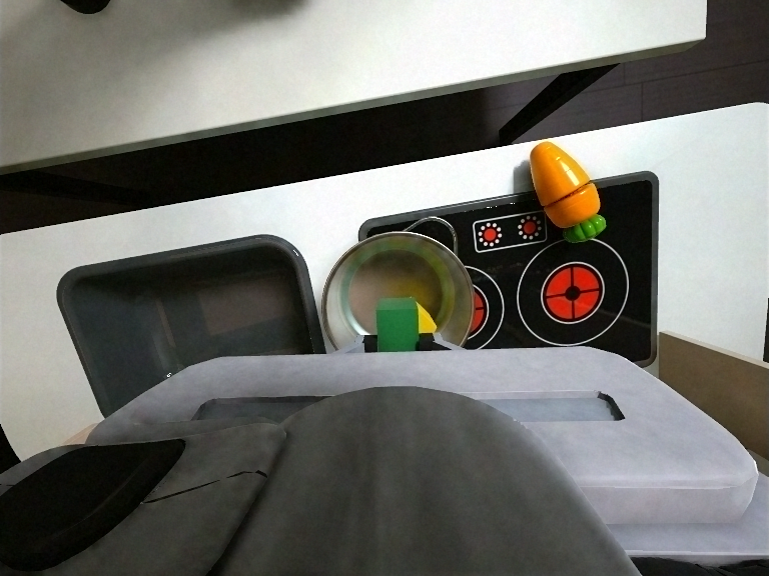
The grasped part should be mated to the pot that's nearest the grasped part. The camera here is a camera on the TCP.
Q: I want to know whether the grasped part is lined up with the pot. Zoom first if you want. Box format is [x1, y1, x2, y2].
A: [280, 190, 550, 460]
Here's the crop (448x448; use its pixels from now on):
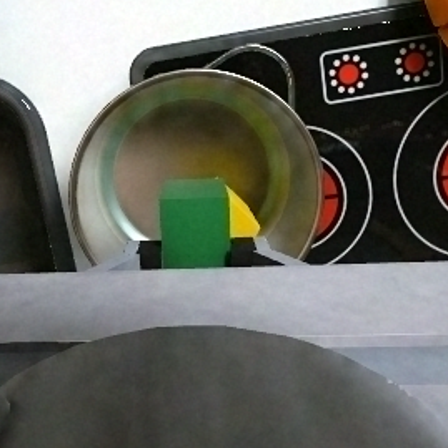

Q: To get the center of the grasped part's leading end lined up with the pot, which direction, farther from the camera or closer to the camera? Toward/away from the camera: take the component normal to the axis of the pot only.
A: closer

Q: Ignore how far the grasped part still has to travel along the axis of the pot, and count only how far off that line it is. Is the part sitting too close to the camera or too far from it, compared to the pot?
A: Too far

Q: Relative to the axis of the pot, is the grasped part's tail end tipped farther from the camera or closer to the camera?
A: closer

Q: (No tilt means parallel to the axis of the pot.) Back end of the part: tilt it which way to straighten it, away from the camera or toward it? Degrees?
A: Away from the camera, 2°

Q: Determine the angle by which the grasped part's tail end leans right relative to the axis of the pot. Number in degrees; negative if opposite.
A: -3

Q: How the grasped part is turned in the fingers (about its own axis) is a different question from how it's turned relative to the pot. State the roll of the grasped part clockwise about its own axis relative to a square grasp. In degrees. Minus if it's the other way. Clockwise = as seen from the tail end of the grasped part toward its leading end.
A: 0

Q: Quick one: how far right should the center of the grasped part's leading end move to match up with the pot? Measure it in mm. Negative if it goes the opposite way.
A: +2

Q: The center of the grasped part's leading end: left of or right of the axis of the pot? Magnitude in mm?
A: 2 mm left
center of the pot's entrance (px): (197, 199)
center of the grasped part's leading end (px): (195, 218)
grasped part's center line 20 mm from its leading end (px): (195, 231)
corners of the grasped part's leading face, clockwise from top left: (165, 180), (223, 177), (225, 256), (169, 258)
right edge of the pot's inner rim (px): (317, 175)
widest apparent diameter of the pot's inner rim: 244 px
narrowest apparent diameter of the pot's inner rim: 233 px
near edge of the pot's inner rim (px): (172, 78)
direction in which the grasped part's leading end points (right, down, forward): [0.05, -0.16, 0.99]
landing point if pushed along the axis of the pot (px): (195, 214)
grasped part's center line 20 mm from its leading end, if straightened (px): (198, 233)
